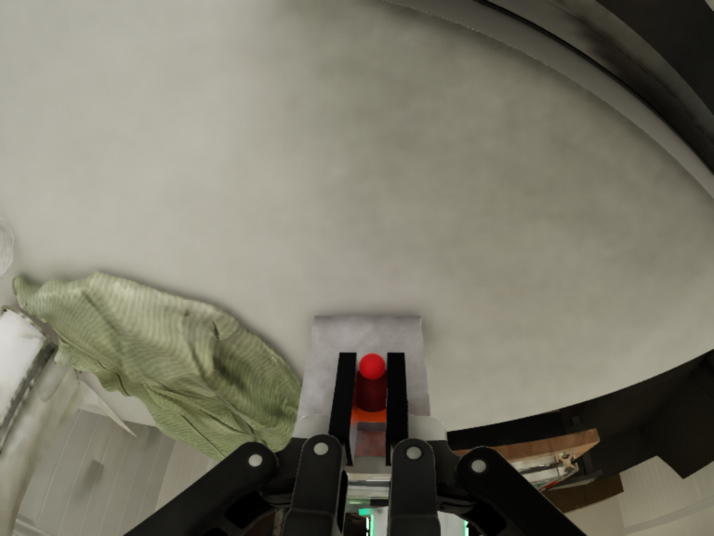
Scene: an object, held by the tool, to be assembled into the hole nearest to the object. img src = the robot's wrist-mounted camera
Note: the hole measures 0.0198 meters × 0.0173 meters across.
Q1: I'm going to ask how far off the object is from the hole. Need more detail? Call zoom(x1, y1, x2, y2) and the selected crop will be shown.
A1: zoom(320, 320, 480, 480)
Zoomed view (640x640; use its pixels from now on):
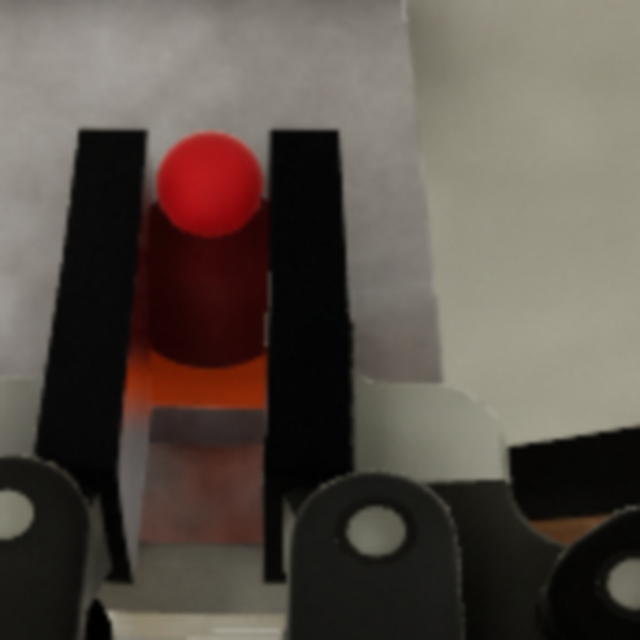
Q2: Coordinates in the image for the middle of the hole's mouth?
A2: [215, 376]
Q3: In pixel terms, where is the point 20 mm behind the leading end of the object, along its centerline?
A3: [210, 228]
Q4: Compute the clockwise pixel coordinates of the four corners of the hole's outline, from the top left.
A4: [131, 309], [302, 309], [305, 444], [123, 443]
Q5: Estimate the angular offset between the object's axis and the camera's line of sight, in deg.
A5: 39
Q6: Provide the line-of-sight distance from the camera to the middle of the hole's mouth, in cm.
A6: 14.9 cm
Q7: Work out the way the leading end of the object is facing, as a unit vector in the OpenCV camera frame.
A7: [0.04, 0.90, 0.43]
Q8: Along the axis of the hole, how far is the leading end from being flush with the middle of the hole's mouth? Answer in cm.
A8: 1.1 cm
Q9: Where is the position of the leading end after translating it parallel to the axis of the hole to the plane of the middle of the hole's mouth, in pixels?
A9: [213, 398]
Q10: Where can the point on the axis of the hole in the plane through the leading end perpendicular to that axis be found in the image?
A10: [215, 335]
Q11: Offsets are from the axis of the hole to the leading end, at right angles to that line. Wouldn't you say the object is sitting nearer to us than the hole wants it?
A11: Yes
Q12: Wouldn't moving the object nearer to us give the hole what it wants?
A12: No
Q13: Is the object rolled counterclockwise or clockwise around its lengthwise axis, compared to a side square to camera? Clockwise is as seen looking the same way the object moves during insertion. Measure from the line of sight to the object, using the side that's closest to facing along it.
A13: Clockwise
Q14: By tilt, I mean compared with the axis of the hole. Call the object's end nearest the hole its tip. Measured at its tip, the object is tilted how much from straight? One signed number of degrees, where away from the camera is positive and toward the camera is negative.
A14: -13°
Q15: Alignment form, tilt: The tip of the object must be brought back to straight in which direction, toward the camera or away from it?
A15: The tip must be brought back 13° away from the camera.
